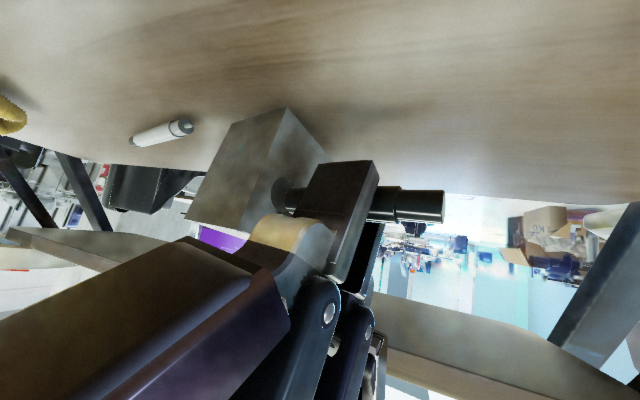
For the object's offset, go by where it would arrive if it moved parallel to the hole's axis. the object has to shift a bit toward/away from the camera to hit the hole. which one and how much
away, 3.9 mm

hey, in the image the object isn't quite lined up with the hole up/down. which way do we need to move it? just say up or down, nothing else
up
